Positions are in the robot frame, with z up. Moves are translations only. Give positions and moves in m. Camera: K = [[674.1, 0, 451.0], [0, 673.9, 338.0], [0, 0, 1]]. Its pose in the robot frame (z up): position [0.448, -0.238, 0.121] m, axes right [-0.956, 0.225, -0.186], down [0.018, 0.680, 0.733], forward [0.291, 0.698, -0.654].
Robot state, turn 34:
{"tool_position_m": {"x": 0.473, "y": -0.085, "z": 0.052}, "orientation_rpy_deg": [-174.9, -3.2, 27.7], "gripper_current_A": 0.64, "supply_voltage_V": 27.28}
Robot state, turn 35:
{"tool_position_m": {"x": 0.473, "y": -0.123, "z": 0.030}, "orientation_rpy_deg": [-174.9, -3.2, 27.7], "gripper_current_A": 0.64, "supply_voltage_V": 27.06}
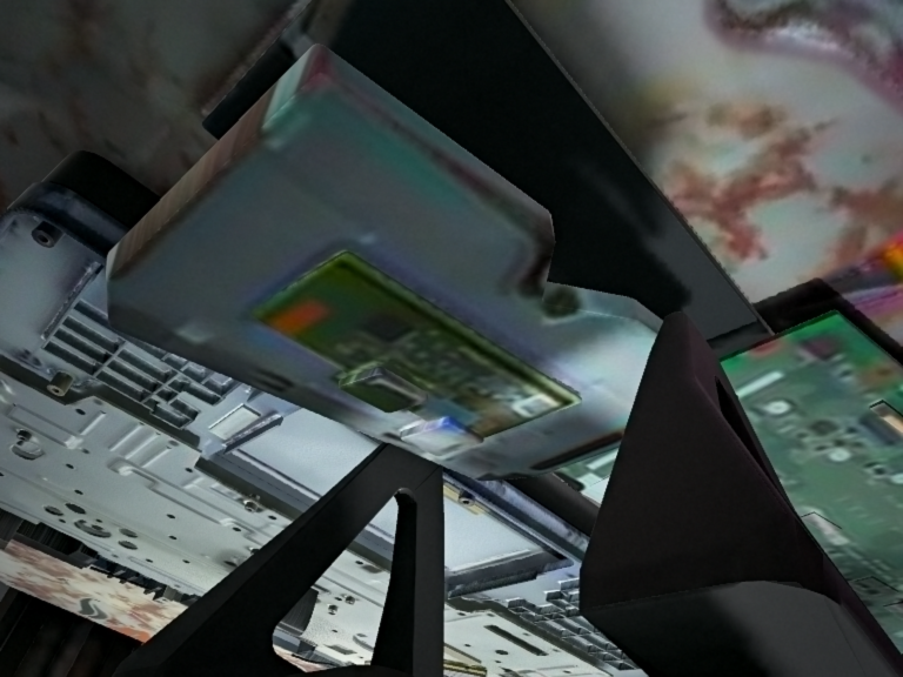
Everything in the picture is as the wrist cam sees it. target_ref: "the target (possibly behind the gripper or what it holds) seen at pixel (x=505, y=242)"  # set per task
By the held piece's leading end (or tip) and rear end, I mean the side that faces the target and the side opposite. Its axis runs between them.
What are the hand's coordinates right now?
{"x": 0.473, "y": -0.123, "z": 0.030}

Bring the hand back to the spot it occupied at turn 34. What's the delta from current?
{"x": 0.000, "y": 0.038, "z": 0.022}
